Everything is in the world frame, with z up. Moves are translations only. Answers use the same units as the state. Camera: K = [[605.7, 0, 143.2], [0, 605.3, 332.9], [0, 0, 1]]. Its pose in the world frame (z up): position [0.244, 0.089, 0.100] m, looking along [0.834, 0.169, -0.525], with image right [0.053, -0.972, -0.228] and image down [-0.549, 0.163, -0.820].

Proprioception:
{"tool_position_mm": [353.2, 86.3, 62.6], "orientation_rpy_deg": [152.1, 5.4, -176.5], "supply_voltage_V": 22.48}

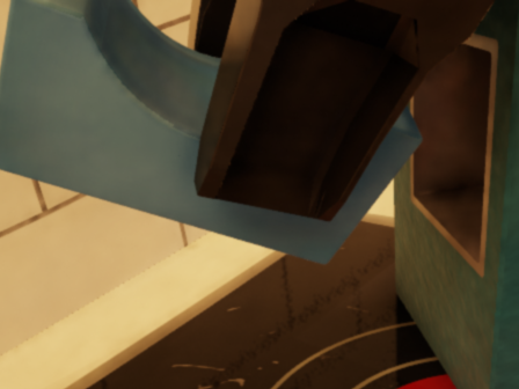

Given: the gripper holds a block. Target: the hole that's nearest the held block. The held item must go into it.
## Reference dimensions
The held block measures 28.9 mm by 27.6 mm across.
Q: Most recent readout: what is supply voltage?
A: 22.48 V
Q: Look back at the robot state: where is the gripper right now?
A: [353.2, 86.3, 62.6]
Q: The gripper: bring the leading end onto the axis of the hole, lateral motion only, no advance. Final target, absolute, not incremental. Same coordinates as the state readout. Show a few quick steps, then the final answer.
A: Now at [353.2, 86.3, 62.6]
Move by [0.2, 0.0, 0.3]
x: 353.2 + 0.2 = 353.4
y: 86.3 + 0.0 = 86.3
z: 62.6 + 0.3 = 62.9
Final answer: [353.4, 86.3, 62.9]
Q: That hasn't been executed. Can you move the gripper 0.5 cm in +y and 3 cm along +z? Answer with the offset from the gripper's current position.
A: [0.0, 5.0, 30.0]
